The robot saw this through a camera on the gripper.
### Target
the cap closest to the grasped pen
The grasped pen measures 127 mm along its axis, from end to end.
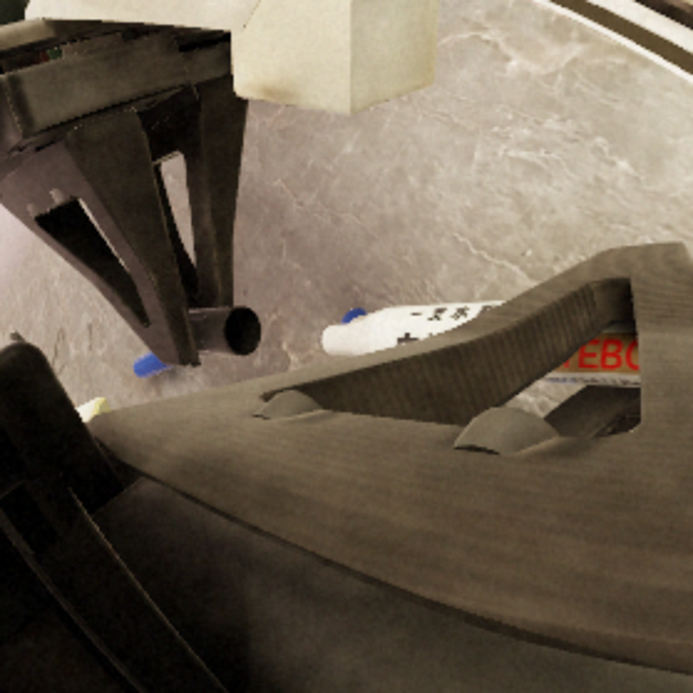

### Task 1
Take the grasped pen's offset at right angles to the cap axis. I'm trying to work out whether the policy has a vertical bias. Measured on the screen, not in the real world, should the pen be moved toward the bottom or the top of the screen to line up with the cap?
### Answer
Top
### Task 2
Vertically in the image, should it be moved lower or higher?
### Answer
Higher
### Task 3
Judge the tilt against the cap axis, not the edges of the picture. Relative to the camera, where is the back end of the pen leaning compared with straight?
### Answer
Toward the camera
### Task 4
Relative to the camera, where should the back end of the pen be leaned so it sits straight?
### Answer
Away from the camera
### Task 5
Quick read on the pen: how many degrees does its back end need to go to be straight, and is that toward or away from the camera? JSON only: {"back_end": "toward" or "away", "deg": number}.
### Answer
{"back_end": "away", "deg": 7}
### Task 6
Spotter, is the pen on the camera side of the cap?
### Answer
Yes
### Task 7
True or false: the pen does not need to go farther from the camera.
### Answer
False
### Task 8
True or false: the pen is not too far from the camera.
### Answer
True
